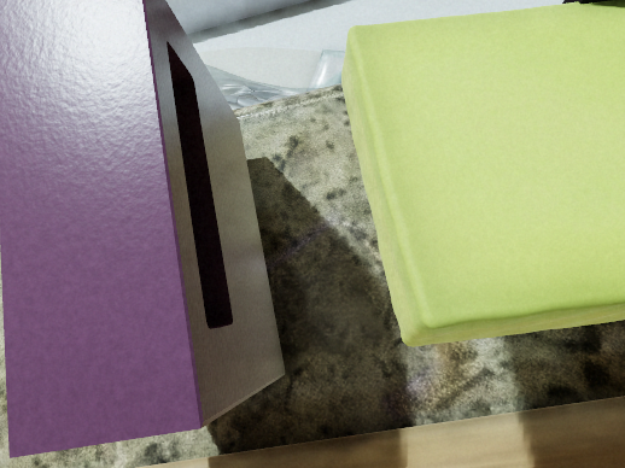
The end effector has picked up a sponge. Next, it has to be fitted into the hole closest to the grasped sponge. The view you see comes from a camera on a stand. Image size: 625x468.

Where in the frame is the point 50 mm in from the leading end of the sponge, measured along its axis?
(607, 150)

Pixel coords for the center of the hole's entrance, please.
(199, 183)

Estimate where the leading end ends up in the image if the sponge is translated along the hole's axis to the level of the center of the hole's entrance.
(183, 218)

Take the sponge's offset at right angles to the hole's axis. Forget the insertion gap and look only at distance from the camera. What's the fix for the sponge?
Move it away from the camera.

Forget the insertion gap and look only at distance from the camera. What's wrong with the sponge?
Too close to the camera.

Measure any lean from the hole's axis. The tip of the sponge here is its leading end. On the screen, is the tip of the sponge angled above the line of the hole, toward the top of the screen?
Yes

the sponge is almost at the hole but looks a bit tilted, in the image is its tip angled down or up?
its tip is angled up.

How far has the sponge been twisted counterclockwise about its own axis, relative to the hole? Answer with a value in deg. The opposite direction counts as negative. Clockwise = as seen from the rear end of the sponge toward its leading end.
-12.8

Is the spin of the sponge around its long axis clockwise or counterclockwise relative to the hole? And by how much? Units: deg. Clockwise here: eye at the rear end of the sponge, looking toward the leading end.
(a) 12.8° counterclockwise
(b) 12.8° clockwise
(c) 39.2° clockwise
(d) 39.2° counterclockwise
b

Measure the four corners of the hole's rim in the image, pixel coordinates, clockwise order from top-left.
(164, 35), (194, 79), (234, 328), (207, 328)

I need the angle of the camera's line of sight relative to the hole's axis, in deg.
76.8°

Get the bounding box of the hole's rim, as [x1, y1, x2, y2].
[164, 35, 234, 328]

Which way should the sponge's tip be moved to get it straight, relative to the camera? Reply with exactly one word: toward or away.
away

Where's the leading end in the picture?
(368, 178)

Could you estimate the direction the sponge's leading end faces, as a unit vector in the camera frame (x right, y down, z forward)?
[-0.99, 0.12, 0.02]

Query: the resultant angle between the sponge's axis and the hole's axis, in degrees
10.2°
